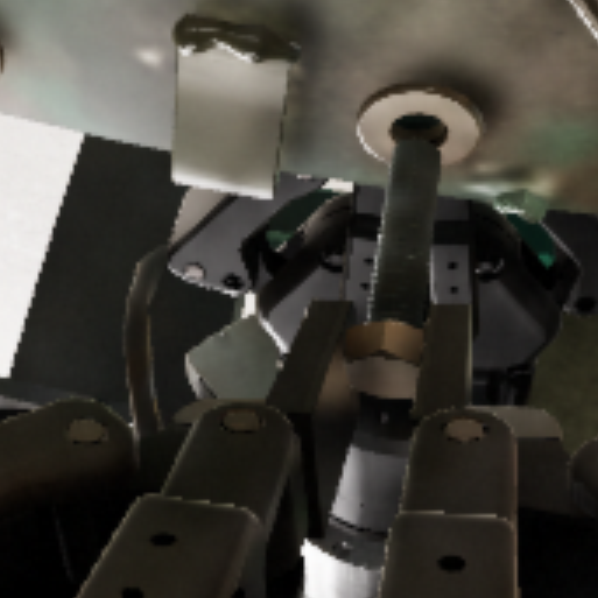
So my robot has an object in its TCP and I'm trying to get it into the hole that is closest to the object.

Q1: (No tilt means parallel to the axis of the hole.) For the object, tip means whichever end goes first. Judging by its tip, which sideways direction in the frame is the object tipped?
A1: Right
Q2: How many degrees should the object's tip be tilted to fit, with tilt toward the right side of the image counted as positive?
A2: -3°
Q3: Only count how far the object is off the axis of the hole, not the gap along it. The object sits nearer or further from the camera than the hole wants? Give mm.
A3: Nearer, 2 mm.
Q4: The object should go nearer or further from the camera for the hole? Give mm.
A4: Further, 2 mm.
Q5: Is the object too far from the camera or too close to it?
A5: Too close to the camera, by 2 mm.
